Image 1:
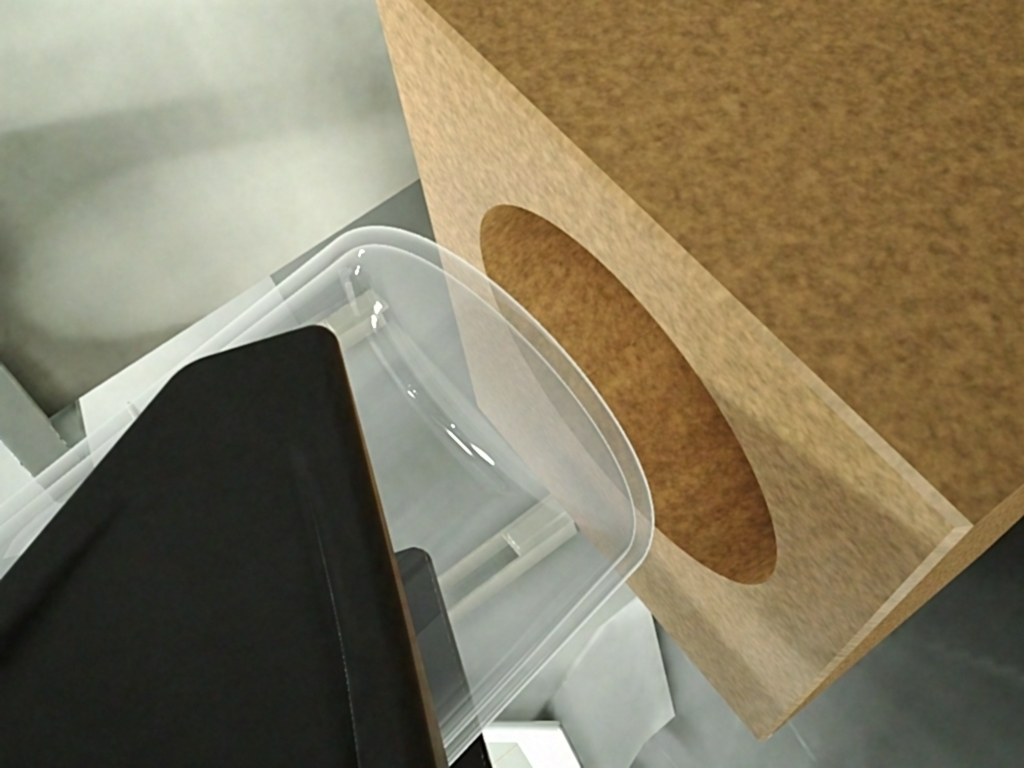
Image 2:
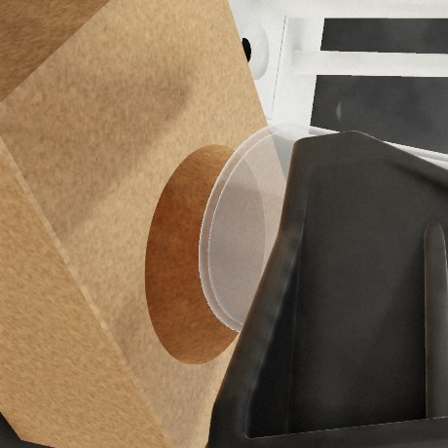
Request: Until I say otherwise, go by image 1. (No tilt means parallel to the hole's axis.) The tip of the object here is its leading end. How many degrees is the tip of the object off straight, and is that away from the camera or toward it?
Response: 6°, away from the camera

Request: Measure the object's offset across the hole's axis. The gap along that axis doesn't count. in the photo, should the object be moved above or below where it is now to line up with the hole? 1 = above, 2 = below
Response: 2

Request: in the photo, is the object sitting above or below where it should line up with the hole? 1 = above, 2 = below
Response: 1

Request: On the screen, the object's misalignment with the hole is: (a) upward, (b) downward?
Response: (a) upward

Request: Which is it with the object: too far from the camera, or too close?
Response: Too far from the camera, 4.3 mm.

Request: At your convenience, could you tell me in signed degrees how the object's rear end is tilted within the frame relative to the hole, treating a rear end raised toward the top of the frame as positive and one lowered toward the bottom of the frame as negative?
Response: -7°

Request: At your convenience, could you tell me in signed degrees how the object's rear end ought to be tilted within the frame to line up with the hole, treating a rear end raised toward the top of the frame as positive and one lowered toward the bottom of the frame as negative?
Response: +7°
